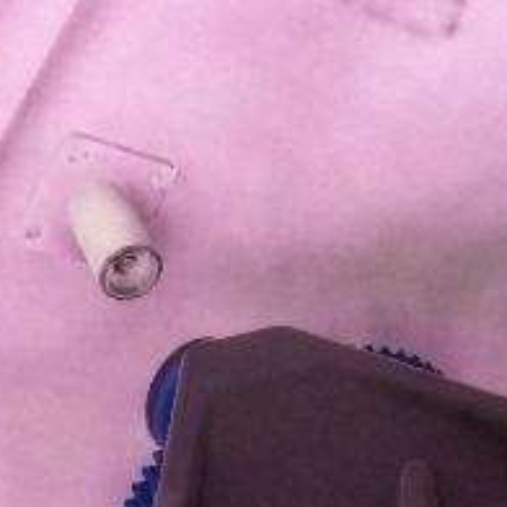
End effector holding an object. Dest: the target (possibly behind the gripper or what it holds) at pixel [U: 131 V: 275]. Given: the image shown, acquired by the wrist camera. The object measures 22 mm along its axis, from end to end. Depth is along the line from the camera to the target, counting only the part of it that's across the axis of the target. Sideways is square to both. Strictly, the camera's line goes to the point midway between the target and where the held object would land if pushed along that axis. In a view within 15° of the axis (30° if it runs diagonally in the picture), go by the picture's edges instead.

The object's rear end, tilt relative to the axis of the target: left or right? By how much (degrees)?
20° right
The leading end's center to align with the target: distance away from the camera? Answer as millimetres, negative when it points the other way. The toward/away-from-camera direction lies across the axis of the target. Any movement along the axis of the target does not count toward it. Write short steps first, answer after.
Leading end at [193, 394], target at [131, 275]
Gap along the axis ≈ 21.7 mm
Pushed straight on, it lands at [131, 277]
Its miss has a component of 2.1 px away from the camera
Scale that way ≈ 6.01 px/mm
Offset = 2.1 / 6.01 = 0.3 mm
=> -0.3
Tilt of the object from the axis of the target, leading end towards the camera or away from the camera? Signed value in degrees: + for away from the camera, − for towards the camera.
9
